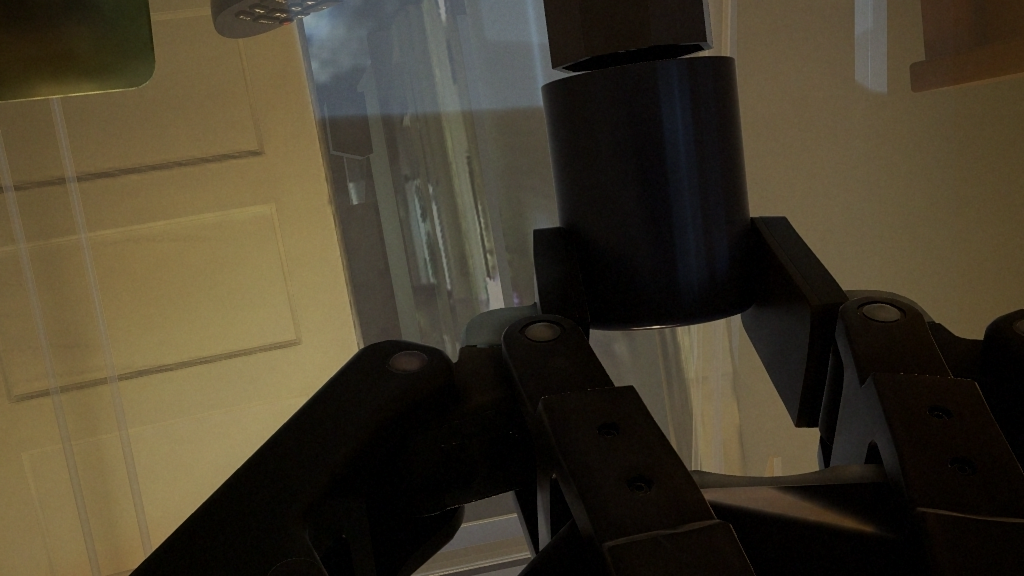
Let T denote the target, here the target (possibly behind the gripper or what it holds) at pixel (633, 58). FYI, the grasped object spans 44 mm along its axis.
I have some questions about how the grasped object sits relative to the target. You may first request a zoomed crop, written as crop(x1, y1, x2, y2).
crop(430, 10, 820, 400)
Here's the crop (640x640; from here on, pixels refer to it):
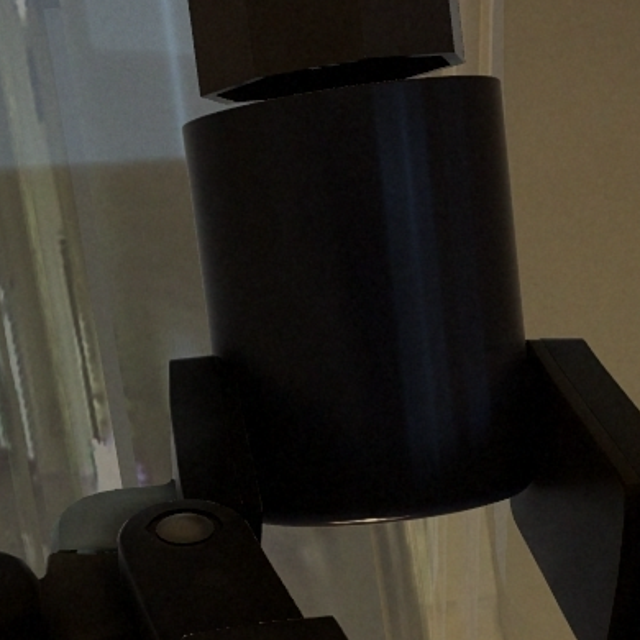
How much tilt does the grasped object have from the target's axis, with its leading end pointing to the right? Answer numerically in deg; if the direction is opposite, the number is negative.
0
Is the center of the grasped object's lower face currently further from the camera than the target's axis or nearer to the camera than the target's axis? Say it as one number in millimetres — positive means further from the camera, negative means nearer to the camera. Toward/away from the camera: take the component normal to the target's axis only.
2.0
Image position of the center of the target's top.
(333, 80)
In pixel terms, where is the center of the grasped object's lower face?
(338, 104)
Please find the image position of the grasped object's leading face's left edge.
(182, 128)
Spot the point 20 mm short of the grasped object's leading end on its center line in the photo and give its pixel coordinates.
(359, 287)
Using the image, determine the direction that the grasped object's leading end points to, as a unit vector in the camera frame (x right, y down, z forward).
[-0.13, -0.99, -0.11]
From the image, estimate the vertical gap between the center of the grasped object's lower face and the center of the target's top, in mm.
2.5
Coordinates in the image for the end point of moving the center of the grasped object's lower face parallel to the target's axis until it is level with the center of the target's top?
(335, 82)
